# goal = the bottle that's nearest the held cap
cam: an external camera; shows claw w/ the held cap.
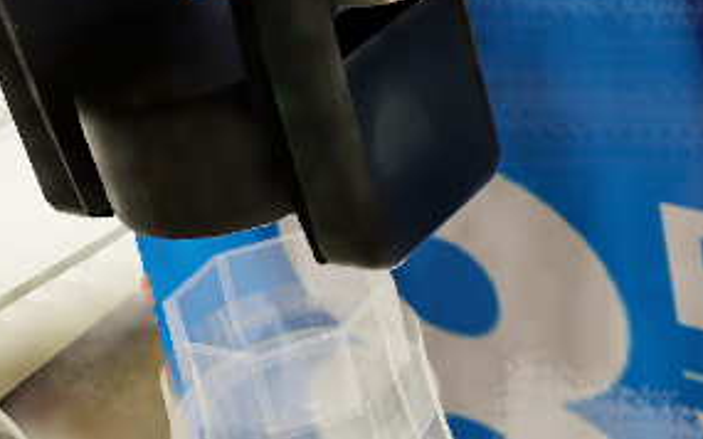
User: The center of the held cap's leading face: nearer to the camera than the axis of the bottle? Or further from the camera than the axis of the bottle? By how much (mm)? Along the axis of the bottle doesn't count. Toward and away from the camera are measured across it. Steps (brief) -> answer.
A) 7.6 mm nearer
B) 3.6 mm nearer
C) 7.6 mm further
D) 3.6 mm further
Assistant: Lower end at (261, 155), bottle at (276, 291)
Gap along the axis ≈ 17.4 mm
Pushed straight on, it lands at (295, 305)
Its miss has a component of 18.6 px nearer to the camera
Scale that way ≈ 5.11 px/mm
Offset = 18.6 / 5.11 = 3.6 mm
So: B
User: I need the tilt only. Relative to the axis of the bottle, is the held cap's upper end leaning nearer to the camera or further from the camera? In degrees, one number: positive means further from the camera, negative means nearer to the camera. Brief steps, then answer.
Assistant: If it were straight, the held cap would be seen about 63° from end-on
It's seen about 66° from end-on
Its upper end leans 66 - 63 = 3° further from the camera, so its lower end points nearer to the camera
So: +3
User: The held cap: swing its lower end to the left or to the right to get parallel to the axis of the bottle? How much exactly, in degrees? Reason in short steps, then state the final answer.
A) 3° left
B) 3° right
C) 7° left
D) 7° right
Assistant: Lower end at (261, 155)
10 mm back along its center line: (228, 66)
If it were straight, that would be at (240, 64)
The difference has a component of 12.4 px to the left
At about 10.57 px/mm, that's 12.4 / 10.57 = 1.2 mm
Its upper end leans asin(1.2 / 10) = 7° that way, so its lower end points to the right
So: C
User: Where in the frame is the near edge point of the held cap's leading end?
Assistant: (276, 223)
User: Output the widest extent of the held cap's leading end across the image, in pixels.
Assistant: 310
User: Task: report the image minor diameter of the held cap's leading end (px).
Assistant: 127
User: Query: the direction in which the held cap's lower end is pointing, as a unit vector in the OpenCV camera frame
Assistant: [0.27, 0.89, 0.36]
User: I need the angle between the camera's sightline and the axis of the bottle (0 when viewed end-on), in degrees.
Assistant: 59
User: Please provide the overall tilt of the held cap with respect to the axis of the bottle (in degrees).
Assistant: 7
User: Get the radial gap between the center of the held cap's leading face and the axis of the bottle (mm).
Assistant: 3.9
